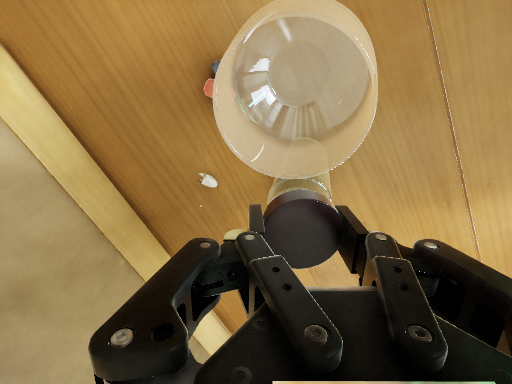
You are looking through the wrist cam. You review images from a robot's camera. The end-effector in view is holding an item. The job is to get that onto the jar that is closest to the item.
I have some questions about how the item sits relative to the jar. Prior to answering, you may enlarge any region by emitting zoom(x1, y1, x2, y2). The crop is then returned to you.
zoom(240, 160, 360, 280)
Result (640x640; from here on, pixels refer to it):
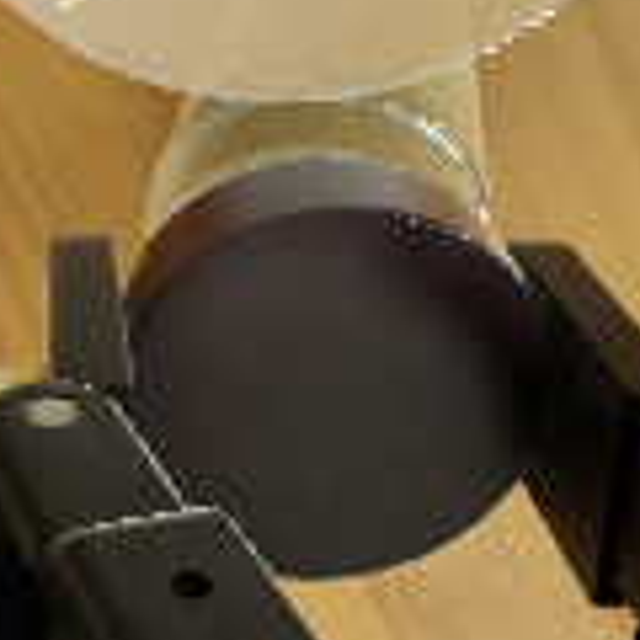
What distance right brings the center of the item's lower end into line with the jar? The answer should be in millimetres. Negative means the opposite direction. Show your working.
Leading end at [313, 344], jar at [312, 291]
Gap along the axis ≈ 13.9 mm
Pushed straight on, it lands at [318, 272]
Its miss has a component of 5.1 px right
Scale that way ≈ 8.87 px/mm
Offset = 5.1 / 8.87 = 0.6 mm
=> -0.6
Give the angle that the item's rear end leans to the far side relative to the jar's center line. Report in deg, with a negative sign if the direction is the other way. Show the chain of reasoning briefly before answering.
Leading end at [313, 344]
10 mm back along its center line: [330, 397]
If it were straight, that would be at [309, 403]
The difference has a component of 6.8 px to the near side
At about 7.94 px/mm, that's 6.8 / 7.94 = 0.9 mm
Its rear end leans asin(0.9 / 10) = 5° that way, so its leading end points to the far side
=> -5
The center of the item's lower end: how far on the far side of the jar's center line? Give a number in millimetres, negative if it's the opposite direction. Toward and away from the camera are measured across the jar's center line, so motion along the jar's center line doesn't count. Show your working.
Leading end at [313, 344], jar at [312, 291]
Gap along the axis ≈ 13.9 mm
Pushed straight on, it lands at [318, 272]
Its miss has a component of 19.4 px to the near side
Scale that way ≈ 7.3 px/mm
Offset = 19.4 / 7.3 = 2.7 mm
=> -2.7
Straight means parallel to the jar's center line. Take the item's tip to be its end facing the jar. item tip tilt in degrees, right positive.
-11
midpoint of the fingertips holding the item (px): [302, 315]
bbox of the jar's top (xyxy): [147, 147, 482, 422]
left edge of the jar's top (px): [144, 277]
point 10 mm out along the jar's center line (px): [308, 343]
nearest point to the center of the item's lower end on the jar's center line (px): [306, 364]
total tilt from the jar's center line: 12°
